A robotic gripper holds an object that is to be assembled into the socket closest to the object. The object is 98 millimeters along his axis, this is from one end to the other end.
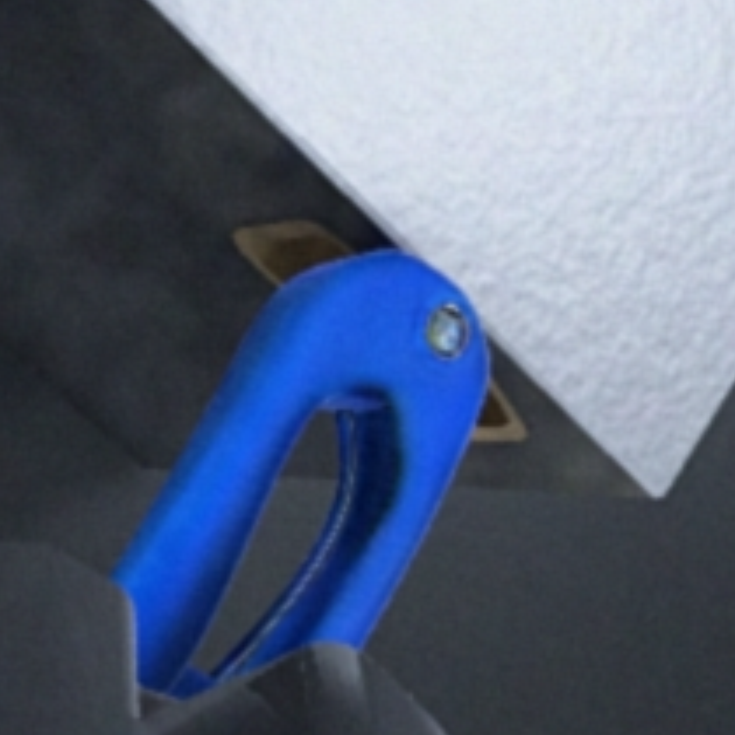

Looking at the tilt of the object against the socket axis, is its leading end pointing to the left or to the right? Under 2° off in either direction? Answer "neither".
Left

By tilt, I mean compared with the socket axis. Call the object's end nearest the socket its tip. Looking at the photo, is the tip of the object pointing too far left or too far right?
It's pointing too far left.

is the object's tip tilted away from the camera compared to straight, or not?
yes

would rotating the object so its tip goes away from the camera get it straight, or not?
no

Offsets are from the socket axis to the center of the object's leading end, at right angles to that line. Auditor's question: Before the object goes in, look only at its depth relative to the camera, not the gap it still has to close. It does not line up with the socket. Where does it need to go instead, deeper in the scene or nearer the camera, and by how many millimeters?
Deeper in the scene, 15 mm

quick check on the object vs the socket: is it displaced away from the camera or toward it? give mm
toward the camera, 15 mm
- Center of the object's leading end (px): [423, 282]
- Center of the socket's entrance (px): [389, 335]
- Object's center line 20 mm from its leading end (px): [302, 497]
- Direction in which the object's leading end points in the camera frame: [0.46, -0.80, 0.38]
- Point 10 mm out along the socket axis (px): [324, 432]
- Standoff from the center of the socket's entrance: 1 mm
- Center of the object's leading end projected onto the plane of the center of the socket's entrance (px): [429, 273]
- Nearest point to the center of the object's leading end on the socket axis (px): [383, 343]
